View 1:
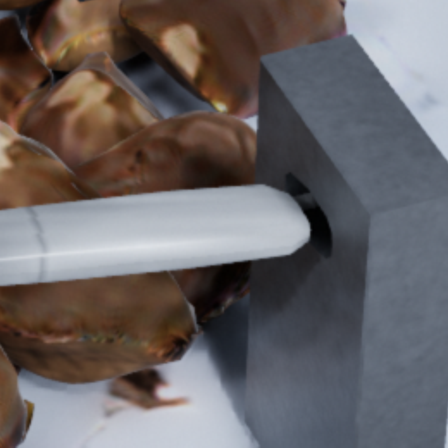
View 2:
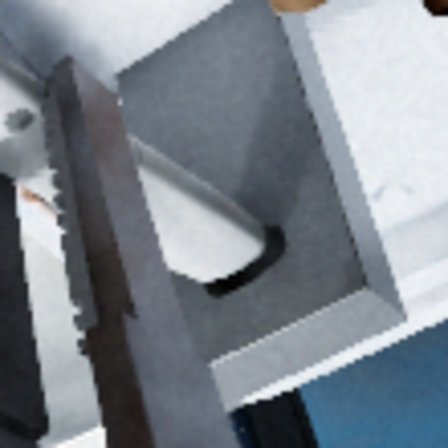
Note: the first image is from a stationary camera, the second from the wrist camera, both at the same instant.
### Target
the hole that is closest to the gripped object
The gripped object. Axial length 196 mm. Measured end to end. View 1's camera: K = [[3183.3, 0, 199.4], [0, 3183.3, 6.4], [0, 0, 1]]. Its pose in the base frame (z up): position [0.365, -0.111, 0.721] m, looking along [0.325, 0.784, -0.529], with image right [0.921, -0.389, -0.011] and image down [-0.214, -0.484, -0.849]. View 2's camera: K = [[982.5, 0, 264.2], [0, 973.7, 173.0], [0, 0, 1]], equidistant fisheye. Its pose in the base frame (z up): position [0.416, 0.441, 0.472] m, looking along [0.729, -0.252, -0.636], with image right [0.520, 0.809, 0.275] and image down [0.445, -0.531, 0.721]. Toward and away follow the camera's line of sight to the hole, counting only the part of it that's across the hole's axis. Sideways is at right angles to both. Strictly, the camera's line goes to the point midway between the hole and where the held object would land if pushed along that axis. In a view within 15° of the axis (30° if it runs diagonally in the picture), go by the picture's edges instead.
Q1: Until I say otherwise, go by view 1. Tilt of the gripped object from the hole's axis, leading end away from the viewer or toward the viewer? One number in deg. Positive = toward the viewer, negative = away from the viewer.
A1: -4
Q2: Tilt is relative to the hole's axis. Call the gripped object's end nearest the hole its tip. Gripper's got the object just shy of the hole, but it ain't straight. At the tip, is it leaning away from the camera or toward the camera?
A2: Away
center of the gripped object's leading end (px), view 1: [301, 216]
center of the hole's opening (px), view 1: [308, 215]
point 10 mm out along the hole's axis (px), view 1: [263, 226]
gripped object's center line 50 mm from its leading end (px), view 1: [70, 239]
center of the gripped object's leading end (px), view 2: [240, 258]
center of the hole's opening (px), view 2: [243, 260]
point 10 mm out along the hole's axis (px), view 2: [220, 243]
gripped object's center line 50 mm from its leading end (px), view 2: [118, 184]
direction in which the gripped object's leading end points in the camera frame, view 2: [0.44, 0.35, 0.82]
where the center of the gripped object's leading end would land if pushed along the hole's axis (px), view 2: [243, 261]
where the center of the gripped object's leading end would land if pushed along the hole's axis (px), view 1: [308, 215]
